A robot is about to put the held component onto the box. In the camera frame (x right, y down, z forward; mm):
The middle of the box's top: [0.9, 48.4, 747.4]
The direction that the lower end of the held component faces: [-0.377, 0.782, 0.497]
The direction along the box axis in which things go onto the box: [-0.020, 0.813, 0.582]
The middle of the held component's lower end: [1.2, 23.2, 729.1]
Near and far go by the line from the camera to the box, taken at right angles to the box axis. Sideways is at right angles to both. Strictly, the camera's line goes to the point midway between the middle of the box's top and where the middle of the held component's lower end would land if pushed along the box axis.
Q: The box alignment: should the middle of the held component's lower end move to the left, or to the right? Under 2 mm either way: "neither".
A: neither

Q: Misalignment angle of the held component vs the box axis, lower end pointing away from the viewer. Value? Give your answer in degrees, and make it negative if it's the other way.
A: -3.5

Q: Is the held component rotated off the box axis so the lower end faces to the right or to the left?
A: Left
